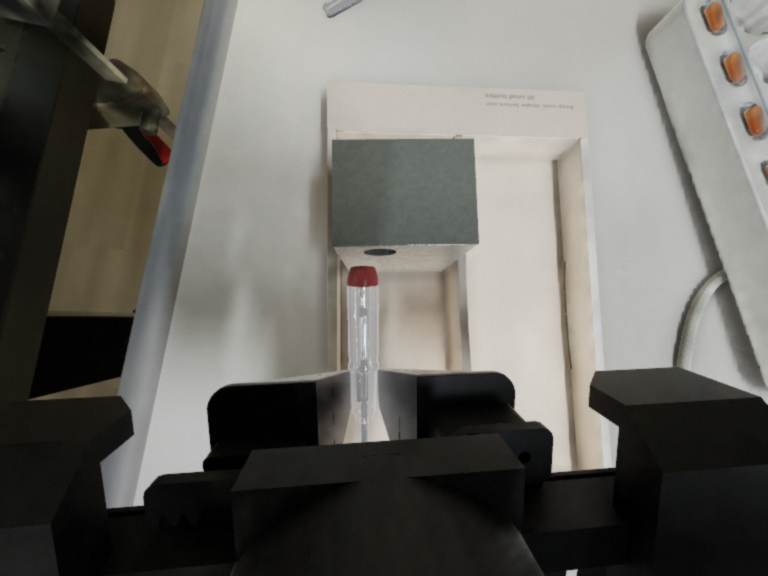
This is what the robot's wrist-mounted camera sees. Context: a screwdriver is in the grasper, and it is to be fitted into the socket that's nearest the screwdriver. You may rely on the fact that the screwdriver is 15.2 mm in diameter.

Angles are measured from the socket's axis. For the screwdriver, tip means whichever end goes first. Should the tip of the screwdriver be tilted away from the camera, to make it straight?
Yes
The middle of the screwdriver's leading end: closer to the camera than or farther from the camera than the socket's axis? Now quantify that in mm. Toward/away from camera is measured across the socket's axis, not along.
Hard to tell from this view: probably between 10.0 mm closer and 0.0 mm. I'd look again from closer, or from another side.
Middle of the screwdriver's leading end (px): [362, 266]
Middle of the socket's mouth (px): [380, 252]
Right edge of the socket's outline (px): [396, 252]
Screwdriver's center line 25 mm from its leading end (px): [363, 318]
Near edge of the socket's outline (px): [380, 248]
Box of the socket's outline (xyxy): [363, 248, 396, 255]
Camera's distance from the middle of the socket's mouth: 15.3 cm
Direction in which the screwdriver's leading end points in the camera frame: [0.00, -0.99, -0.14]
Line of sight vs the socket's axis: 78°
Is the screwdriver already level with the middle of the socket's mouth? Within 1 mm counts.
No
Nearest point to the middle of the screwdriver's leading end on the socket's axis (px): [380, 268]
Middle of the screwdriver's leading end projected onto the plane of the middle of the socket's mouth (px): [362, 250]
